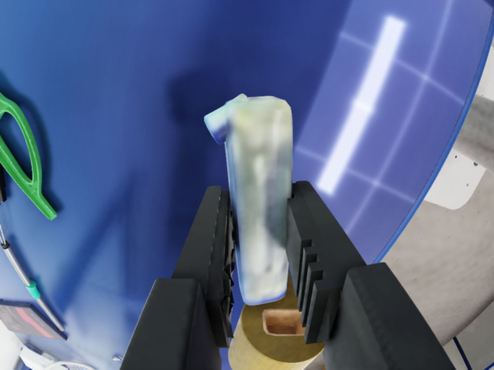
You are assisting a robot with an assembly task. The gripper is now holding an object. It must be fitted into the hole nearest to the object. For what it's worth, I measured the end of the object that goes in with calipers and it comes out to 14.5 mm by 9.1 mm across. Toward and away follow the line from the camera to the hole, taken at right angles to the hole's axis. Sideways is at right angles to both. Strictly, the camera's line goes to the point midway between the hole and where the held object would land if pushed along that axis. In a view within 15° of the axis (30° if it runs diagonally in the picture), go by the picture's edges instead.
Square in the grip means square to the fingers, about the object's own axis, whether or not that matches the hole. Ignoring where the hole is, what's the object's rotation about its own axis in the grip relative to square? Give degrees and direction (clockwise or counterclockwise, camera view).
9° counterclockwise
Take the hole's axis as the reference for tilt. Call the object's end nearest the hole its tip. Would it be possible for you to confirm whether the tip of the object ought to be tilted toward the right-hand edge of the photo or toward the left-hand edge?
It ought to be tilted toward the left-hand edge.
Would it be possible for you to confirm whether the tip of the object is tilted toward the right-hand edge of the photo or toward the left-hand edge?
It is tilted toward the right-hand edge.
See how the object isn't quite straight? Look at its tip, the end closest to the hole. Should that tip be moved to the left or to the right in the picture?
Left
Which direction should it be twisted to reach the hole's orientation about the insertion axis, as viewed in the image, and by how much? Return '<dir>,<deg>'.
clockwise,8
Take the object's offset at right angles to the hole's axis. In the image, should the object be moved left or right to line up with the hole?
Right
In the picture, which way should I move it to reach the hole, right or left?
right
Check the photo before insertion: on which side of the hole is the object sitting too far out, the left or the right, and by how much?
The left, 12 mm
